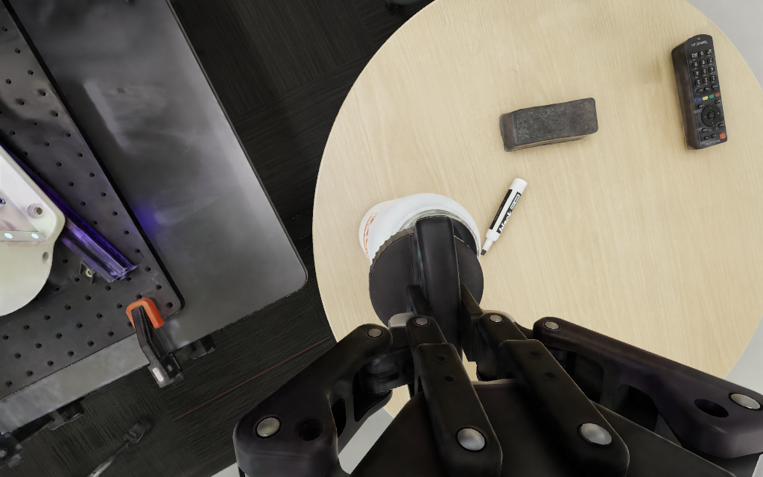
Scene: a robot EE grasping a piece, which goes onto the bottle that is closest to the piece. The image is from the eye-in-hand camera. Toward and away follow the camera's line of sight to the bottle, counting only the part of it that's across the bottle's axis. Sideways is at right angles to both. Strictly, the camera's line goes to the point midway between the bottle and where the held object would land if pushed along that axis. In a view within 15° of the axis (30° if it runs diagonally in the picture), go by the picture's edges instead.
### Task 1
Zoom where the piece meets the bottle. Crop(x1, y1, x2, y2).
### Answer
crop(290, 150, 510, 370)
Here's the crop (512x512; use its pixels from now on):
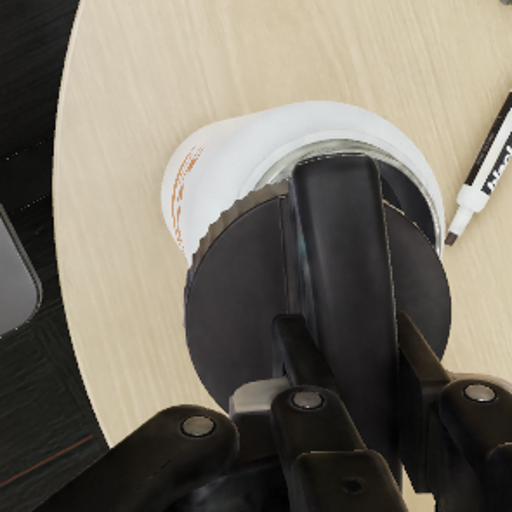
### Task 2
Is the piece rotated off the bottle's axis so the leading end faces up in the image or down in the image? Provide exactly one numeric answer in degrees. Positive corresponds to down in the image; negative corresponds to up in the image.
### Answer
-7
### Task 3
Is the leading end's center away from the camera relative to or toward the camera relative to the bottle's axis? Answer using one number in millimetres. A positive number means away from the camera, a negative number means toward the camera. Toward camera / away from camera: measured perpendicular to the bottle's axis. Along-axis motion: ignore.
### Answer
-9.2
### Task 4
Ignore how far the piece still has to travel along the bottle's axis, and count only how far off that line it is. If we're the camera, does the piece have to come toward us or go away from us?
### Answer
away from us
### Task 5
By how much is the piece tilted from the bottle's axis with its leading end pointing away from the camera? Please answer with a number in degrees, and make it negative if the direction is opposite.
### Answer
1
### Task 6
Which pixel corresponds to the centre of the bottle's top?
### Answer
[351, 244]
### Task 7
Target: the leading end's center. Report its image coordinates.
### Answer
[305, 295]
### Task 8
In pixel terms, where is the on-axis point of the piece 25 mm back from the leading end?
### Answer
[322, 326]
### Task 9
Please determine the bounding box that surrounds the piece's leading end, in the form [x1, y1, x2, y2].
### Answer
[184, 176, 425, 408]
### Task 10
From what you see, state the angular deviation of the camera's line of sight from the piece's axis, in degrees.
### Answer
20
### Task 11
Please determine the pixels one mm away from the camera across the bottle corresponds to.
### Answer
3.2
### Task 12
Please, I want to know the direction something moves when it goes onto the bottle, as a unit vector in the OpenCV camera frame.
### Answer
[-0.12, -0.08, 0.99]
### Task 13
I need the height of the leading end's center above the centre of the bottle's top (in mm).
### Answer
15.9
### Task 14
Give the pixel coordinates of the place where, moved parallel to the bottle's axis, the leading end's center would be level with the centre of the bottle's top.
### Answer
[292, 285]
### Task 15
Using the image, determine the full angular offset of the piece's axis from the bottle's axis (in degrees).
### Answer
7
